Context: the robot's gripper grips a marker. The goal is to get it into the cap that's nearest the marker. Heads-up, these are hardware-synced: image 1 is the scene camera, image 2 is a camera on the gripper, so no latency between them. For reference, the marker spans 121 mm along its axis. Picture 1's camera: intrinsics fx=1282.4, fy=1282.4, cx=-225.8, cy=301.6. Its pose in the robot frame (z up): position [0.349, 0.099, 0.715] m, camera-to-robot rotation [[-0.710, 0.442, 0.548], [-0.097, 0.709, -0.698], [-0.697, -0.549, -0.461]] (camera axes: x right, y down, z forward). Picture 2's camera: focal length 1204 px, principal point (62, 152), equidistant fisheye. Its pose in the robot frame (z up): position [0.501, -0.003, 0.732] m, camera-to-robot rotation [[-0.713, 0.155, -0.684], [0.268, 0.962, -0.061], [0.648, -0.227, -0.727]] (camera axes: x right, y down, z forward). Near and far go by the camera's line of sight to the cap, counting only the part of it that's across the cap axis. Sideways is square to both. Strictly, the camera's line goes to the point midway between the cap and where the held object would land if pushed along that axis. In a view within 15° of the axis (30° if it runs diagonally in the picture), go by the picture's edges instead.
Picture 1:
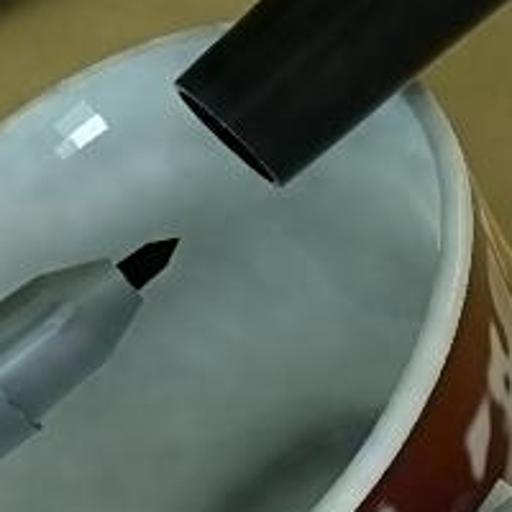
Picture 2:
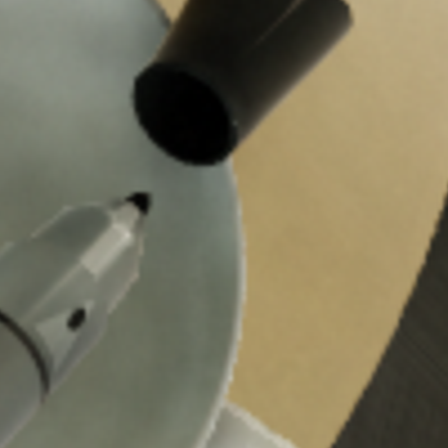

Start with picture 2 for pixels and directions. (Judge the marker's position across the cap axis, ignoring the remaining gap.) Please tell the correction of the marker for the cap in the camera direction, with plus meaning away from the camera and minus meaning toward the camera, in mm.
-3.4 mm
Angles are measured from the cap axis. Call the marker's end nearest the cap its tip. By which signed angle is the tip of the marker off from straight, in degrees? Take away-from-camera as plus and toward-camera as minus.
+6°
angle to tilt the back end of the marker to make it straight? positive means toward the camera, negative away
-6°
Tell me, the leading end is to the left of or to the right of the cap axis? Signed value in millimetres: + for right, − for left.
3.8
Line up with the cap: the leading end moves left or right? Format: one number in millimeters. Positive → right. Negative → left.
-3.8
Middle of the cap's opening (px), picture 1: (226, 136)
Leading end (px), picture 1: (180, 236)
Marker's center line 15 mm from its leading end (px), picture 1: (65, 324)
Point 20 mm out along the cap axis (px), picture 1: (85, 267)
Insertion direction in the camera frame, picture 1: [0.69, -0.69, -0.24]
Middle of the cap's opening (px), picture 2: (183, 115)
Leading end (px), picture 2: (150, 192)
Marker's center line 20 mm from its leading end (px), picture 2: (68, 276)
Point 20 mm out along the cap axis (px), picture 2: (101, 198)
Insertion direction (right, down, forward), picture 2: [0.56, -0.51, 0.65]
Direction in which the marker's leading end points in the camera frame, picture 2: [0.52, -0.46, 0.72]
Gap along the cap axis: 10.6 mm
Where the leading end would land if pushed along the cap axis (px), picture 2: (191, 149)
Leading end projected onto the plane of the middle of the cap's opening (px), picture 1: (259, 164)
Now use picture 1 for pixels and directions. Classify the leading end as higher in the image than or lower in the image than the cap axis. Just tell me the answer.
Lower
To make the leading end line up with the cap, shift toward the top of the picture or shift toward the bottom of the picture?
Up
